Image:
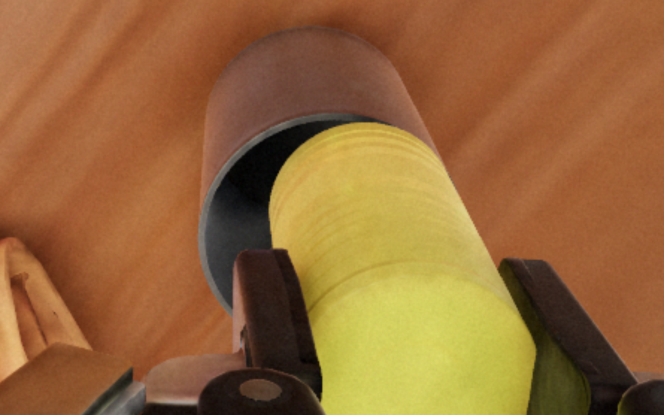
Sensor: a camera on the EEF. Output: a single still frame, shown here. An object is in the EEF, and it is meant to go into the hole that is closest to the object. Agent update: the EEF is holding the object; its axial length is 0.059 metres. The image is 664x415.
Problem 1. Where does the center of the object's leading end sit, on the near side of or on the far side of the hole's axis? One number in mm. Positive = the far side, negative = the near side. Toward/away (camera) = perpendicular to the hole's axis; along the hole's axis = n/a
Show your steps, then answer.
Leading end at (360, 208), hole at (329, 239)
Gap along the axis ≈ 1.6 mm
Pushed straight in, it lands at (359, 204)
Its miss has a component of 27.0 px to the near side
Scale that way ≈ 5.59 px/mm
Offset = 27.0 / 5.59 = 4.8 mm
Answer: -4.8

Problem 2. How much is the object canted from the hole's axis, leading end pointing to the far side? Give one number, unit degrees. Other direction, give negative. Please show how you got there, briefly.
If it were straight, the object would be seen about 23° from end-on
It's seen about 22° from end-on
Its back end leans 23 - 22 = 1° to the near side, so its leading end points to the far side
Answer: 1

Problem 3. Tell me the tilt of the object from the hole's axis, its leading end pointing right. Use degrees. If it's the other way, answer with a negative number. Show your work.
Leading end at (360, 208)
50 mm back along its center line: (403, 351)
If it were straight, that would be at (400, 355)
The difference has a component of 3.9 px right
At about 8.08 px/mm, that's 3.9 / 8.08 = 0.5 mm
Its back end leans asin(0.5 / 50) = 1° that way, so its leading end points left
Answer: -1
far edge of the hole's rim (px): (356, 347)
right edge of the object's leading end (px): (451, 187)
